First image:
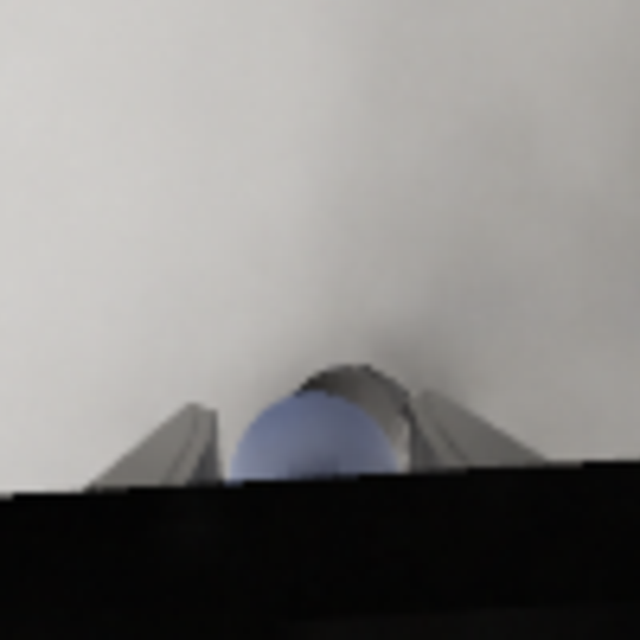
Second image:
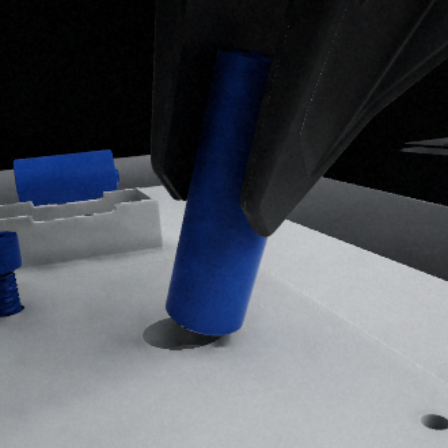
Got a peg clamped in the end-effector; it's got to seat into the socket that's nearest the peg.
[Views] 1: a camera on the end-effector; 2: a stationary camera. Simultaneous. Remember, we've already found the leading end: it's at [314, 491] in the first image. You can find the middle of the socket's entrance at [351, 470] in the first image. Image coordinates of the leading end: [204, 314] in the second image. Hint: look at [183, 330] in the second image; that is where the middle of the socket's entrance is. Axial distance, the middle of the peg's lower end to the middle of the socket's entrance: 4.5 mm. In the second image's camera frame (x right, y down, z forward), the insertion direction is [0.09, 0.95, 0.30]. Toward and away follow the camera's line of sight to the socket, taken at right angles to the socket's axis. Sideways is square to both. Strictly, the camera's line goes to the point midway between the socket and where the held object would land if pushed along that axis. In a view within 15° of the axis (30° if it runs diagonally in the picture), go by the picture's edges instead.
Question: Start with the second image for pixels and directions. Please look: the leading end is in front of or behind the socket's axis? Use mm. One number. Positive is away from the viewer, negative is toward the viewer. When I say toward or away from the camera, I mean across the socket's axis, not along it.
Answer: -2.8

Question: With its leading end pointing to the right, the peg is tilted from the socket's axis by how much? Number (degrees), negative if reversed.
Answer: -15.7

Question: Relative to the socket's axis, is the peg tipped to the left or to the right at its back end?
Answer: right
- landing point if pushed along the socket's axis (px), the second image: [205, 334]
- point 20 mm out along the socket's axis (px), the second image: [175, 238]
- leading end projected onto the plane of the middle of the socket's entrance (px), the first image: [298, 482]

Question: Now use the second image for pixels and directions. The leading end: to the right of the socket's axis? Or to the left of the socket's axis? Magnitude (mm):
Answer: 4.5 mm right

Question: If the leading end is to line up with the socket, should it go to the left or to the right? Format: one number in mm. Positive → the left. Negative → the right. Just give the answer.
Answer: +4.5
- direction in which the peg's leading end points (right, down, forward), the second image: [-0.18, 0.88, 0.44]

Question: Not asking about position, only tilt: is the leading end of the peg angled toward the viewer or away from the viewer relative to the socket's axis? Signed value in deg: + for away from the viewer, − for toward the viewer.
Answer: +9.8

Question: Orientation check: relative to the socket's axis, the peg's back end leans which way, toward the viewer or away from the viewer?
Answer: toward
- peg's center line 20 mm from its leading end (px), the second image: [226, 222]
